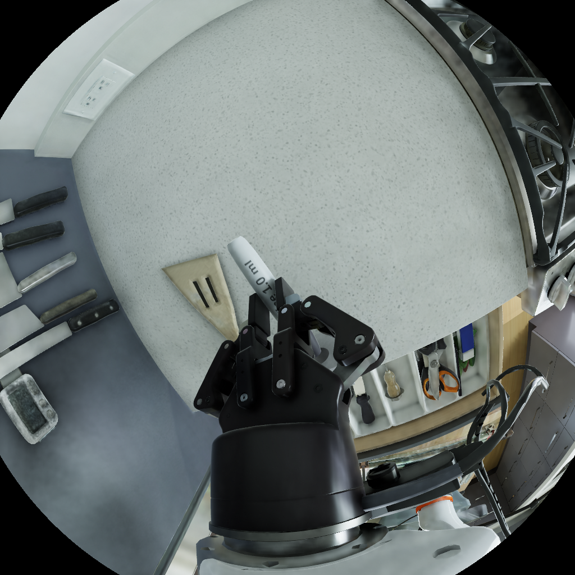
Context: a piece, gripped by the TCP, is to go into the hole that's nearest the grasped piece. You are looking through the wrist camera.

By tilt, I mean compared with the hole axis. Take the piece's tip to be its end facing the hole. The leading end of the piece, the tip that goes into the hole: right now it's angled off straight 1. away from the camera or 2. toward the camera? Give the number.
2

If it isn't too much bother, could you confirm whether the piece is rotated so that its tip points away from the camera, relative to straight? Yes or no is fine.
No

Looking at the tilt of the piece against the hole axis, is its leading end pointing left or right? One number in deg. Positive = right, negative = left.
1.5

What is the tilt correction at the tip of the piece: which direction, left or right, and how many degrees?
Left, 1.5°

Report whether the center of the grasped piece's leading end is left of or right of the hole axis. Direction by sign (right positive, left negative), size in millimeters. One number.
0.1

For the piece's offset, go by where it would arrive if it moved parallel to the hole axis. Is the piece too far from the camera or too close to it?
Too close to the camera, by 4.3 mm.

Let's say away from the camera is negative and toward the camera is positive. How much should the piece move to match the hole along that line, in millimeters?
-4.3 mm
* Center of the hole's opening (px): (317, 356)
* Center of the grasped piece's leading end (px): (315, 353)
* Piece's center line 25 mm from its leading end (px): (303, 337)
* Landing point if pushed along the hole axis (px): (319, 358)
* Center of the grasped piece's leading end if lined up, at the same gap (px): (313, 351)
